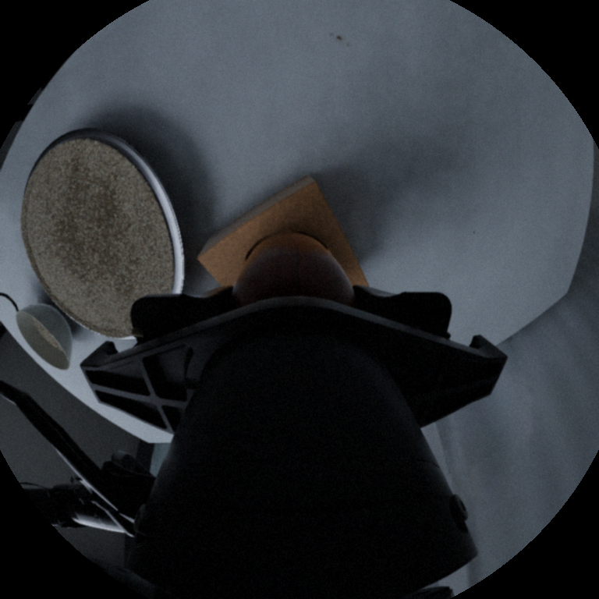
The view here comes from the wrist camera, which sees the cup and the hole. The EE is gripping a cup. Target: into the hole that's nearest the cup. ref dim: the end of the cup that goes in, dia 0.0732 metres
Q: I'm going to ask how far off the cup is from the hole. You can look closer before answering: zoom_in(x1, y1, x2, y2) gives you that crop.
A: zoom_in(160, 200, 340, 380)
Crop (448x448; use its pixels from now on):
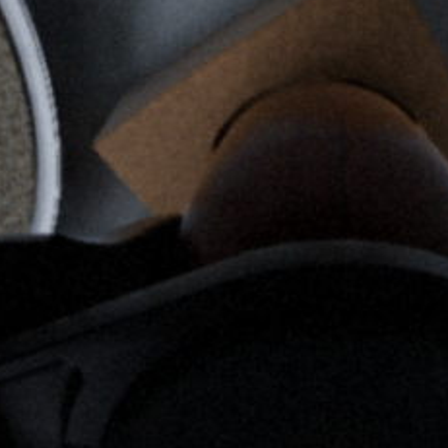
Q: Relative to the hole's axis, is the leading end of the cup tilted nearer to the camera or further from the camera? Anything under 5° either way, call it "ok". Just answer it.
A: ok
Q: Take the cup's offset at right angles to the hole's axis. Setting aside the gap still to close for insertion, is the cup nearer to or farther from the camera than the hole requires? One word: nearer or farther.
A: nearer
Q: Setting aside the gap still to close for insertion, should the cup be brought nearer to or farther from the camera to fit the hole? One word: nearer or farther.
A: farther
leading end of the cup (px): [322, 177]
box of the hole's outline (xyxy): [205, 76, 435, 276]
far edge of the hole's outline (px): [331, 275]
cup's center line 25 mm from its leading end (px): [326, 229]
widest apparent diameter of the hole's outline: 231 px
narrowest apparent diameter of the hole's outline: 199 px
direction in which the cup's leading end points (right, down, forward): [-0.08, -0.64, 0.76]
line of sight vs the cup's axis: 33°
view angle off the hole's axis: 31°
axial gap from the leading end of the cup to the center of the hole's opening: 8.4 mm
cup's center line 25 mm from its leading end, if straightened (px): [327, 224]
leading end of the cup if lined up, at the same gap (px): [322, 200]
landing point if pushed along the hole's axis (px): [320, 164]
